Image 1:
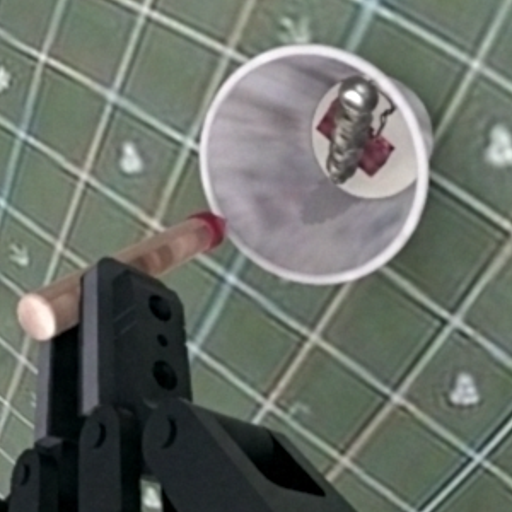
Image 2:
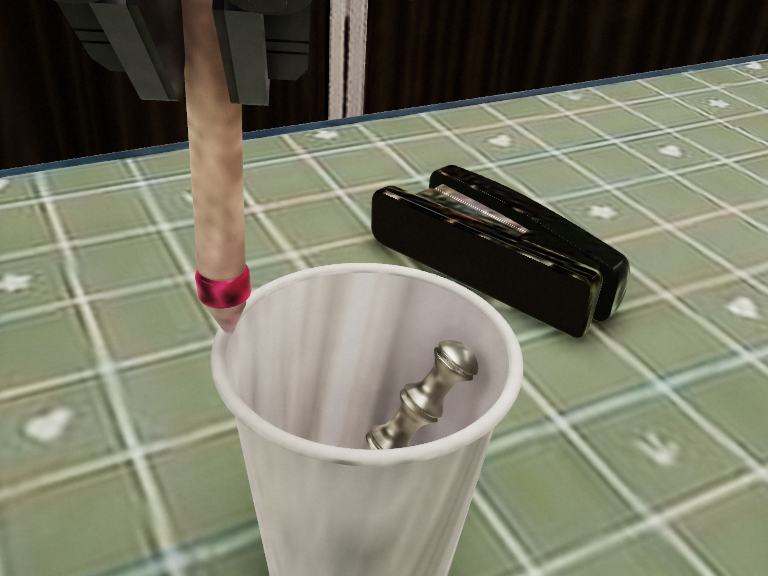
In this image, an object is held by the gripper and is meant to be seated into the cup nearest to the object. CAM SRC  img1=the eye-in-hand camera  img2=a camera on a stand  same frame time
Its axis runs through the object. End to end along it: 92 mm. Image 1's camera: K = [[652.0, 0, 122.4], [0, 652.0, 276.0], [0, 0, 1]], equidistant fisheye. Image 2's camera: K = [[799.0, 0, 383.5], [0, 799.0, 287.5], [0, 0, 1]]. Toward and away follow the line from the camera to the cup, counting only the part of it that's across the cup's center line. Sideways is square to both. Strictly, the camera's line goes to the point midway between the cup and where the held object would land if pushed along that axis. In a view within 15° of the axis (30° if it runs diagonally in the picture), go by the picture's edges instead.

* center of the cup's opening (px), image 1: (306, 167)
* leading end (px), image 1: (225, 220)
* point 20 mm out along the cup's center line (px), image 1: (281, 179)
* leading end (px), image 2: (229, 335)
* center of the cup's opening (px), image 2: (368, 343)
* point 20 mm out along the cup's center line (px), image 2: (371, 273)
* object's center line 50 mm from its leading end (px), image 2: (217, 138)
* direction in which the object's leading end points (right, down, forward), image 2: [-0.06, 0.83, 0.56]
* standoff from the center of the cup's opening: 0.8 mm
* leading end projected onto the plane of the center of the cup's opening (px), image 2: (229, 338)
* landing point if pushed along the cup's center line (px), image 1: (226, 219)
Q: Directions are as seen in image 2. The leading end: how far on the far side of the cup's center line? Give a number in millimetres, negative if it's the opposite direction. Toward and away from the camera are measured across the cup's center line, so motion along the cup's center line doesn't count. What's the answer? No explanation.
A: 3.4
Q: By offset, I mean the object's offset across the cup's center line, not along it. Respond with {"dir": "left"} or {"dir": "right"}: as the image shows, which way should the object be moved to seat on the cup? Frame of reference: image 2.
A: {"dir": "right"}
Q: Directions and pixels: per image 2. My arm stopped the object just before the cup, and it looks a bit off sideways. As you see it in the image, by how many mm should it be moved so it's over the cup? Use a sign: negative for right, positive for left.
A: -32.7 mm
